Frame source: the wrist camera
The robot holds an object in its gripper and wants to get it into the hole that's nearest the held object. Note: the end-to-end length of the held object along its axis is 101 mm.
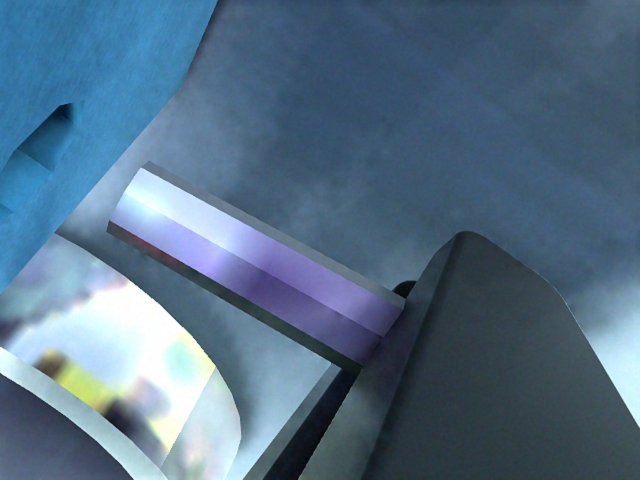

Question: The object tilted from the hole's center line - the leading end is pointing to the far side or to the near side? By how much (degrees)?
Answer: Far side, 0.2 deg
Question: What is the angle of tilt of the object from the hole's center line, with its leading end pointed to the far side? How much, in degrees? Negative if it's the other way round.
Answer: +0.2
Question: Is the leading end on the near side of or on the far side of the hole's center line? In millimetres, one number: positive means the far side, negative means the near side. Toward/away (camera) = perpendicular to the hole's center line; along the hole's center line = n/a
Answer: 0
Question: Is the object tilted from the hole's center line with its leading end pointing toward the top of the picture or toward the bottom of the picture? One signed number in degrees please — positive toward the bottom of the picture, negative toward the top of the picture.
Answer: +5.7
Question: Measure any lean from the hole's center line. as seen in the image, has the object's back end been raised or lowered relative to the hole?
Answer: it's been raised.
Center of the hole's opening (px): (35, 163)
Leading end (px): (127, 195)
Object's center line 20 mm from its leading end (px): (358, 324)
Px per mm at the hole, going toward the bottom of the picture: 14.6
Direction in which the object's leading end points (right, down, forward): [-0.85, -0.49, -0.19]
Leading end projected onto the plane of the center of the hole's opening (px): (52, 143)
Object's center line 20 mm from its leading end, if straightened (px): (345, 346)
